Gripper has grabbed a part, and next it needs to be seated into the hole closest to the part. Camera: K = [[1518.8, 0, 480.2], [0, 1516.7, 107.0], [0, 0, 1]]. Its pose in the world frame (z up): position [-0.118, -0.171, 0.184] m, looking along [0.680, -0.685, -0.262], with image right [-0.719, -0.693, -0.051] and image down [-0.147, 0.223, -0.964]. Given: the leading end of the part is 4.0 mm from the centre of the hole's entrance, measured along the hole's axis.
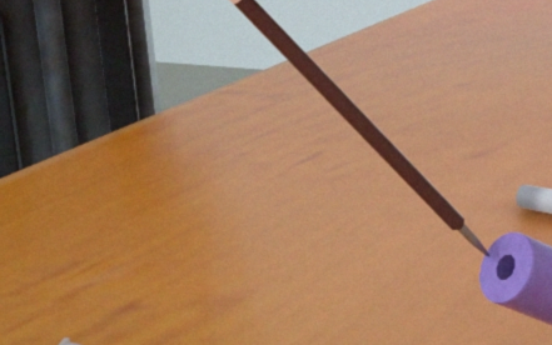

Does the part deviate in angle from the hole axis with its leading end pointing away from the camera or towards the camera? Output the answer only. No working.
towards

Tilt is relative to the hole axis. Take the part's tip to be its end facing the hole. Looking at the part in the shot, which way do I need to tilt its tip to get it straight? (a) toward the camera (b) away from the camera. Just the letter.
b

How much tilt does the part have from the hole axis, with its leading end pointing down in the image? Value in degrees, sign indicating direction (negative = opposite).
20

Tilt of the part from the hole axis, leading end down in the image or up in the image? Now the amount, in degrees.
down, 20°

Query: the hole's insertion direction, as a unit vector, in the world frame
[-0.14, -0.83, -0.54]

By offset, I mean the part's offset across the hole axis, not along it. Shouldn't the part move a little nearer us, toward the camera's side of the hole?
Yes

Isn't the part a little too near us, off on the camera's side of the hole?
No

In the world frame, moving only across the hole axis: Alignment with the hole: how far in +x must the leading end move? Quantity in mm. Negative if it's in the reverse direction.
-2
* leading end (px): (489, 256)
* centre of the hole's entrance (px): (505, 267)
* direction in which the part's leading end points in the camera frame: [0.61, 0.67, 0.42]
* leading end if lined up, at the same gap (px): (493, 262)
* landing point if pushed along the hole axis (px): (501, 261)
